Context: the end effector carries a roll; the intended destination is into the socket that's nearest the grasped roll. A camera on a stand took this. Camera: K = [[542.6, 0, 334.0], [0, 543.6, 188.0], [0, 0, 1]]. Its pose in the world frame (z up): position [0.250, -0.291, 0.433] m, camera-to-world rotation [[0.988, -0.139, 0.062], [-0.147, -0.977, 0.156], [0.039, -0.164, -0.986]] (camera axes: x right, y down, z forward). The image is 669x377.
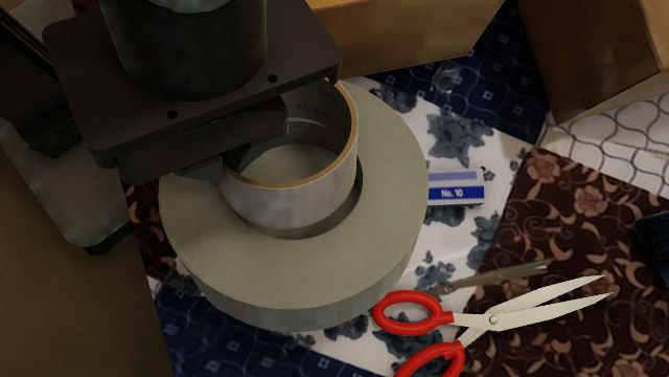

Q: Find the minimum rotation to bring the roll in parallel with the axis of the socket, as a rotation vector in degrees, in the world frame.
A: [1, 1, 0]
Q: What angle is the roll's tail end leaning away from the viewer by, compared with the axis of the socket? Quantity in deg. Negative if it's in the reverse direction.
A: 0.9
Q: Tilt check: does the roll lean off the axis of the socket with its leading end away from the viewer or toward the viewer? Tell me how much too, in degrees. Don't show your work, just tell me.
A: toward, 0.9°
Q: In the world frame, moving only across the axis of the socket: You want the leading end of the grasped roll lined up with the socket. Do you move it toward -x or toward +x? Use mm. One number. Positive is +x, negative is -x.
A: 3.2
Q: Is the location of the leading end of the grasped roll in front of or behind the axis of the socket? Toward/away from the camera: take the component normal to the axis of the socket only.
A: behind
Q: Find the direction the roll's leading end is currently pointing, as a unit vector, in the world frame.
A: [-0.01, -0.36, -0.93]
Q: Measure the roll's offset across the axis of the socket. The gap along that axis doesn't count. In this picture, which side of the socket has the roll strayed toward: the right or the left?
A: It has strayed toward the left.
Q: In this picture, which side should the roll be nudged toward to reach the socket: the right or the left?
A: It should be nudged toward the right.
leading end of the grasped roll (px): (287, 167)
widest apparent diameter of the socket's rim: 138 px
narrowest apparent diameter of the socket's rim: 118 px
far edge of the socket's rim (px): (287, 121)
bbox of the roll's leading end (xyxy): [219, 113, 355, 228]
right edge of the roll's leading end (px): (355, 158)
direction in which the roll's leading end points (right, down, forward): [0.01, 0.50, 0.86]
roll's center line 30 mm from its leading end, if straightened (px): (284, 139)
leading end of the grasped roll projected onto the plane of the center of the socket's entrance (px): (288, 173)
